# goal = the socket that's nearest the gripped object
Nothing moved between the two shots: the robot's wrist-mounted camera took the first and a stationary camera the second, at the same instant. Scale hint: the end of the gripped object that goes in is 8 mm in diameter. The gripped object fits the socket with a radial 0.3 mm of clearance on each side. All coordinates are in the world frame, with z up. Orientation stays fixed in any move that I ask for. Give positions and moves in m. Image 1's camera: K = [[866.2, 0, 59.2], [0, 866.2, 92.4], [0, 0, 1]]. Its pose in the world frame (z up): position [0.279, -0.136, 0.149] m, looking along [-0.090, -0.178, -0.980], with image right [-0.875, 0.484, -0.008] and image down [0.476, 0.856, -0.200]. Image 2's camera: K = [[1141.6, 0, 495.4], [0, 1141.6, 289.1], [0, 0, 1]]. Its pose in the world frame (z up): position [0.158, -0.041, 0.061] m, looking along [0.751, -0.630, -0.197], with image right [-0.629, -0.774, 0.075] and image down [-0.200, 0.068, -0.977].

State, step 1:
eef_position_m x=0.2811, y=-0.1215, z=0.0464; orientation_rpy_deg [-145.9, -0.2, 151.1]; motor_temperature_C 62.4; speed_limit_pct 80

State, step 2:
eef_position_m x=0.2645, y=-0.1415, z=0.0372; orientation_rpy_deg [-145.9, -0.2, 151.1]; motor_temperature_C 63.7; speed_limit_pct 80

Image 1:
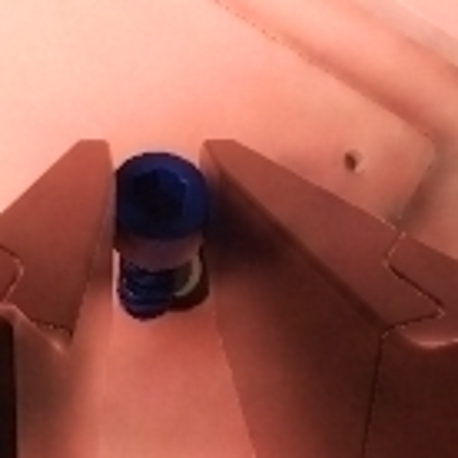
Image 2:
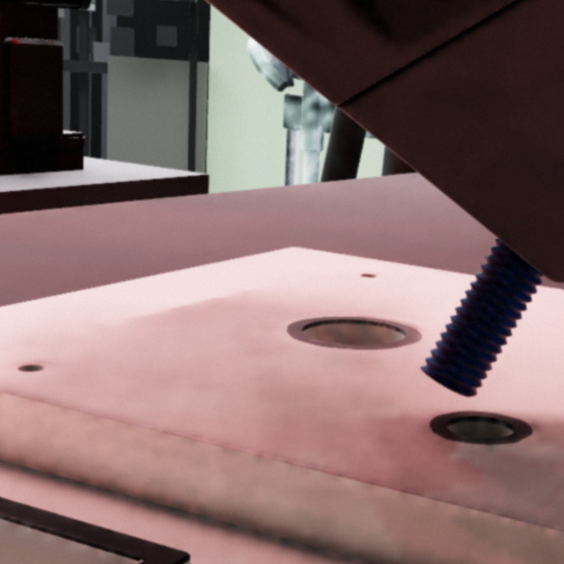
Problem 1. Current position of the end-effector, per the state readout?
x=0.2645, y=-0.1415, z=0.0372

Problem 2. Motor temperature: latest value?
63.7 C
